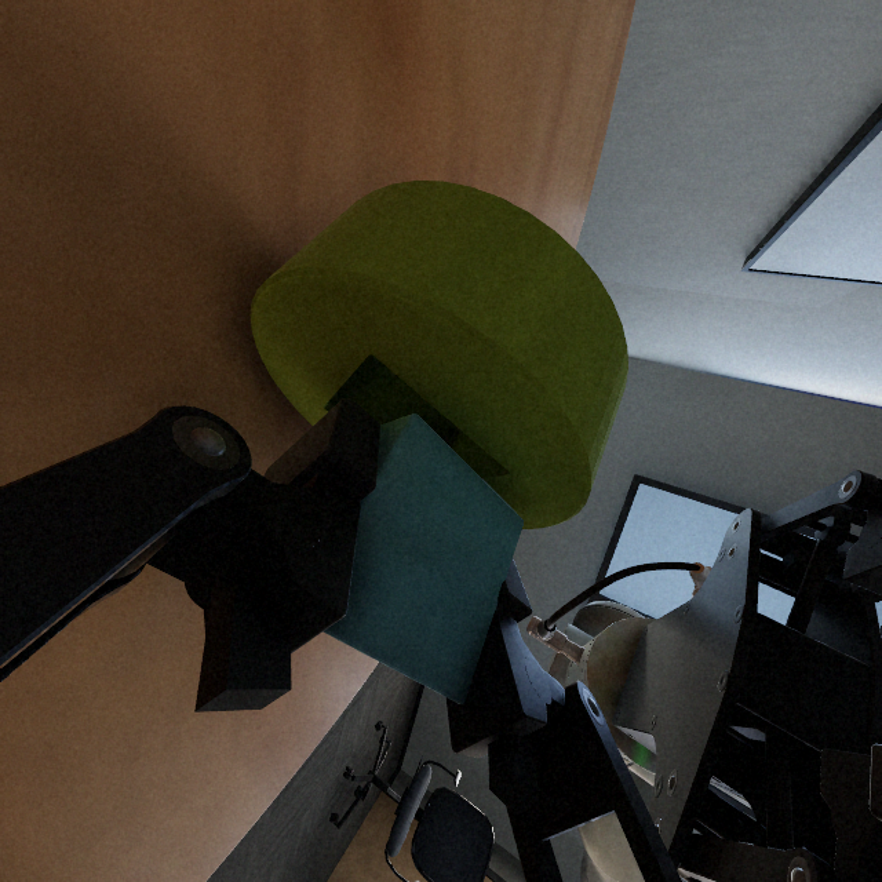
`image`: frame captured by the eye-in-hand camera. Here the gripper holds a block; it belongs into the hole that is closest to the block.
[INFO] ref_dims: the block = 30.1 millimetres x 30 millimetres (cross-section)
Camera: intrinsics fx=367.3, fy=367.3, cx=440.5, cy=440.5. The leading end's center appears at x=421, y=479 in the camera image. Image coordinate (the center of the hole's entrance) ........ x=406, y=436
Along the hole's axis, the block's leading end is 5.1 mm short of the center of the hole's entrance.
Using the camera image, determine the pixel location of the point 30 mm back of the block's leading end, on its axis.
x=336, y=637
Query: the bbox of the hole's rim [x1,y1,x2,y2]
[322, 353, 511, 487]
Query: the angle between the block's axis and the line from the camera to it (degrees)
65 deg
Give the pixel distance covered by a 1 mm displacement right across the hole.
5.1
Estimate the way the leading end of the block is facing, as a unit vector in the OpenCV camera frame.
[0.40, -0.76, 0.52]
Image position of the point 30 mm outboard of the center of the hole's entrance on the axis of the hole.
x=312, y=581
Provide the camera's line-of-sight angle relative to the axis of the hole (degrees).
66 deg
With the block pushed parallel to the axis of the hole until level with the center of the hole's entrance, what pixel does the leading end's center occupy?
x=433, y=458
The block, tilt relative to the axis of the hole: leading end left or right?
left
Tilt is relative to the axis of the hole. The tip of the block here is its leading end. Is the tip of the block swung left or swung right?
It's swung left.
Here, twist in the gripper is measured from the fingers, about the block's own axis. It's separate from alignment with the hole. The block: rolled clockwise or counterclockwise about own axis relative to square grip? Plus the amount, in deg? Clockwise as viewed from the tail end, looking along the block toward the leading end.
0 deg
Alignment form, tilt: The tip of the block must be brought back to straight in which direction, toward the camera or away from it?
The tip must be brought back 5° toward the camera.
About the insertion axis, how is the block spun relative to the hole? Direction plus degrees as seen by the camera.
CW 9°
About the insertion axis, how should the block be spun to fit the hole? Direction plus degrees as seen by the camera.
CCW 9°
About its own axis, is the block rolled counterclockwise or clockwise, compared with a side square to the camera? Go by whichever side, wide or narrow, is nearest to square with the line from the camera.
clockwise
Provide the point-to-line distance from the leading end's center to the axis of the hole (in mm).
7.1 mm
